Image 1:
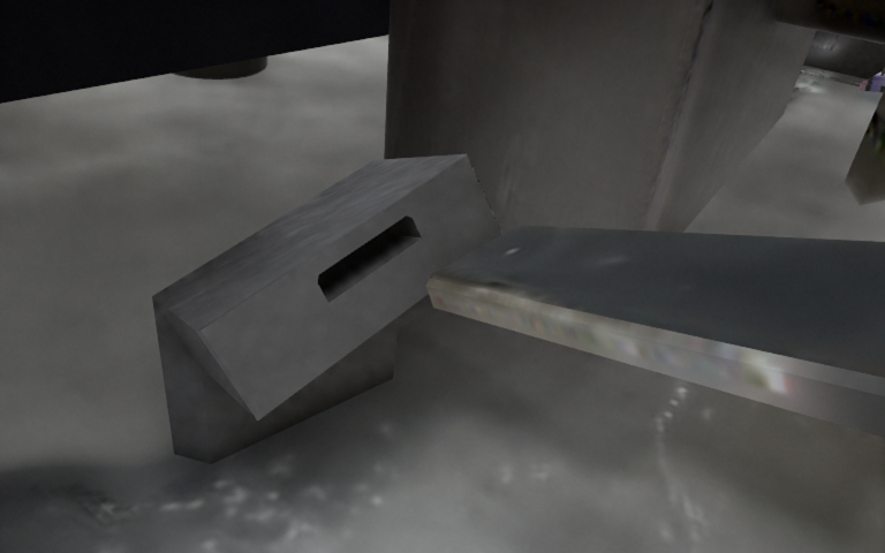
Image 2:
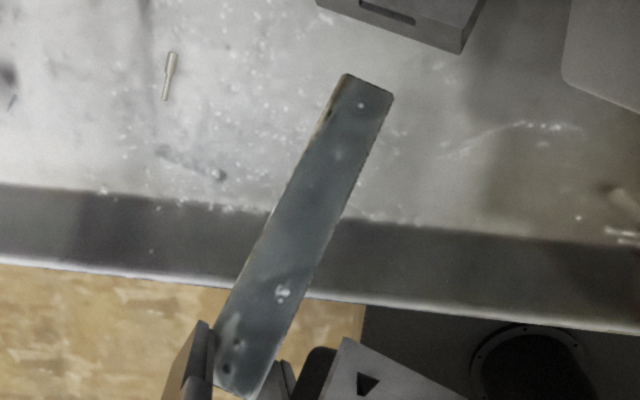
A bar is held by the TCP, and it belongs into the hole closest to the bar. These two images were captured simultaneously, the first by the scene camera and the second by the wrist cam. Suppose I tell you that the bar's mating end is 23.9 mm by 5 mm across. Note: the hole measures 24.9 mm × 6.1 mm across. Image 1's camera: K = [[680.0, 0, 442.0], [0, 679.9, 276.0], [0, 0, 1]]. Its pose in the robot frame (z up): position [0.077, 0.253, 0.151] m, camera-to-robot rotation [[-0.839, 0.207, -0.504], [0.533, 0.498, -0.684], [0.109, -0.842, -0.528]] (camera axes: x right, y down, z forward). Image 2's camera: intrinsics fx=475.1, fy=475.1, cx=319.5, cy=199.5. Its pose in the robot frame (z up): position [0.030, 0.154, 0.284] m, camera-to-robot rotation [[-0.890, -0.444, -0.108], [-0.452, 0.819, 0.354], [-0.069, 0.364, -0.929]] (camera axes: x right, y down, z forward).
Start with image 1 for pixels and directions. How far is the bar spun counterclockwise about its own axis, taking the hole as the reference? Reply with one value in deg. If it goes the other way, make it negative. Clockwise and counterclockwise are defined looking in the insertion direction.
-7
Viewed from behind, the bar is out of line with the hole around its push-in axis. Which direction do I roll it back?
Counterclockwise
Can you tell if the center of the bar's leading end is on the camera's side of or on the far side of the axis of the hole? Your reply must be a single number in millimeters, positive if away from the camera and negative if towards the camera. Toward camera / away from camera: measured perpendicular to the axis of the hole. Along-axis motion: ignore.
+6
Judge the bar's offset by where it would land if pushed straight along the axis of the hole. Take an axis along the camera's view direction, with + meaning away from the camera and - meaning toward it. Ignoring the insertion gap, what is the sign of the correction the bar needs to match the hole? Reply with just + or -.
-
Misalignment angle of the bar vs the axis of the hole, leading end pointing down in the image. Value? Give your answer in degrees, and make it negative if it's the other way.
+1
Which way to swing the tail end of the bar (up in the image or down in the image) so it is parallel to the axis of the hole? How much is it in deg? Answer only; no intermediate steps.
1° down
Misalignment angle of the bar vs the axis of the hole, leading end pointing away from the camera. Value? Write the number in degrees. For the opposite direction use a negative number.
0
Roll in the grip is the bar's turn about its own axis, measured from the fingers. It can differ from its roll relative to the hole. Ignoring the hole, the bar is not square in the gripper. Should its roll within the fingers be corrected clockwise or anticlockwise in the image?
Clockwise
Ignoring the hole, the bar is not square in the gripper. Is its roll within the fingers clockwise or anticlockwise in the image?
Anticlockwise
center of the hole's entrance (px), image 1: (370, 256)
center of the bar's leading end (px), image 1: (474, 263)
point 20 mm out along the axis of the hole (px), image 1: (419, 266)
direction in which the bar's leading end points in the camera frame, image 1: [-0.54, -0.10, 0.84]
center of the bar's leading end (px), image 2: (369, 83)
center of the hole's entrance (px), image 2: (386, 12)
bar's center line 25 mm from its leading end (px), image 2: (342, 139)
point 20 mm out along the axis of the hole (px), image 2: (364, 57)
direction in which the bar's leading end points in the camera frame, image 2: [0.43, -0.90, 0.07]
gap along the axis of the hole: 29 mm
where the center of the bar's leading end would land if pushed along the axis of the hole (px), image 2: (400, 20)
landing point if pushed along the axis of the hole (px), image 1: (396, 250)
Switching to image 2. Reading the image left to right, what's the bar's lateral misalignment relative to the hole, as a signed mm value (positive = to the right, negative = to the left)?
+6 mm
